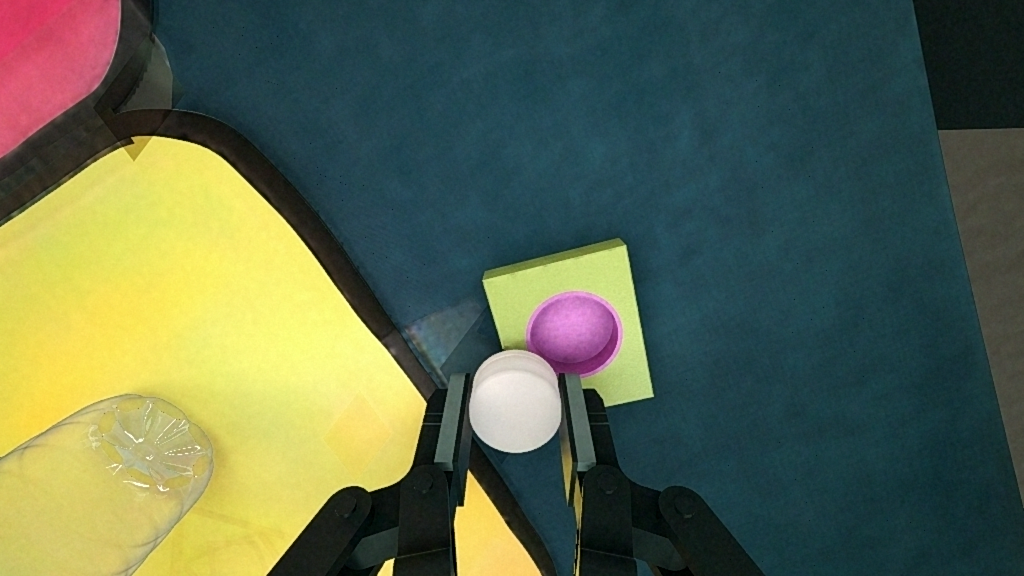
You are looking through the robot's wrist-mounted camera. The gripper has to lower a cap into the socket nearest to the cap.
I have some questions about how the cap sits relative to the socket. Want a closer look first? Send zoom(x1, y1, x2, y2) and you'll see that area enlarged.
zoom(330, 170, 690, 530)
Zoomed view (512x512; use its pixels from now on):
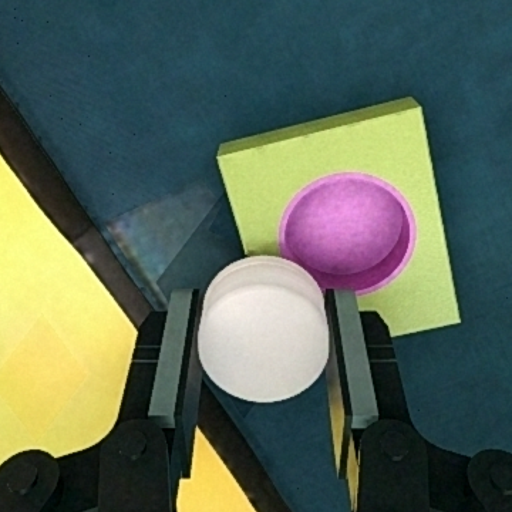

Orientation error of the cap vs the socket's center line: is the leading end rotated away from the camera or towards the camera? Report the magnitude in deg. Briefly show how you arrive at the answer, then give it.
If it were straight, the cap would be seen about 32° from end-on
It's seen about 29° from end-on
Its back end leans 32 - 29 = 3° towards the camera, so its leading end points away from the camera
Answer: Away, 3 degrees

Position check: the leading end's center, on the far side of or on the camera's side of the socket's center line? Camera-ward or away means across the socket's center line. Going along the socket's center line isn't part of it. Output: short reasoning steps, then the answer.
Leading end at (263, 311), socket at (347, 237)
Gap along the axis ≈ 14.0 mm
Pushed straight in, it lands at (264, 284)
Its miss has a component of 38.9 px away from the camera
Scale that way ≈ 3.2 px/mm
Offset = 38.9 / 3.2 = 12.2 mm
Answer: Far side
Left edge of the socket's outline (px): (284, 243)
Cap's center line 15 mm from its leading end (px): (263, 342)
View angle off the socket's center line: 26 degrees
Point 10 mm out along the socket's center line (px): (351, 253)
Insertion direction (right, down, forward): [0.02, -0.32, 0.95]
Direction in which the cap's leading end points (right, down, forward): [0.01, -0.28, 0.96]
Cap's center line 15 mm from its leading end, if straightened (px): (263, 345)
